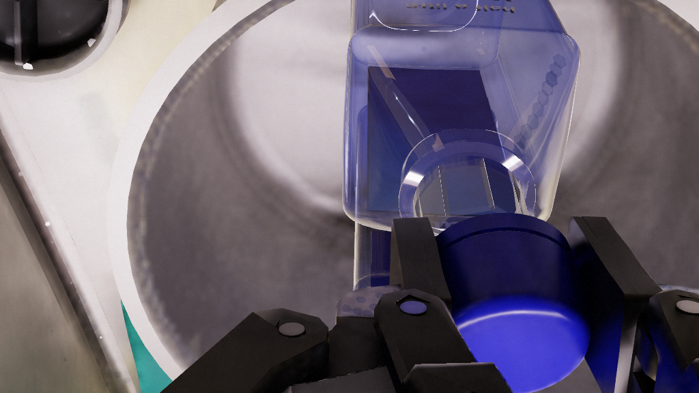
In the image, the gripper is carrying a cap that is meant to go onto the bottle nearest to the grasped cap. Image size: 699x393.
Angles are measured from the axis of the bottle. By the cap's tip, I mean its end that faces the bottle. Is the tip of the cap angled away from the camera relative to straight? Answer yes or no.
no
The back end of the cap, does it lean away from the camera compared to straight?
Yes
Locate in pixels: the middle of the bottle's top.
(477, 255)
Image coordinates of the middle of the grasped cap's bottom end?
(494, 267)
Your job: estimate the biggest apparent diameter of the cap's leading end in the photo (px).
154
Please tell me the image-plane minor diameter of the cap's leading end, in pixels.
101
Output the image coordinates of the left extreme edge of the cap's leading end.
(419, 279)
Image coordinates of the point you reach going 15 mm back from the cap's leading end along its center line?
(504, 324)
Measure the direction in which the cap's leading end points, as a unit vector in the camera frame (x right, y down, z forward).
[-0.01, -0.68, 0.73]
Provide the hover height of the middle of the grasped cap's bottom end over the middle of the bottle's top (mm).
5
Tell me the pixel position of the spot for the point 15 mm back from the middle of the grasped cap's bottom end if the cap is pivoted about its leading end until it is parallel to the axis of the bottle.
(504, 315)
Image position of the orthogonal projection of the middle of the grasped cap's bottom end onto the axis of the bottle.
(479, 270)
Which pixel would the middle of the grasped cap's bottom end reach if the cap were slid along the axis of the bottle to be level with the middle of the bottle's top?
(491, 252)
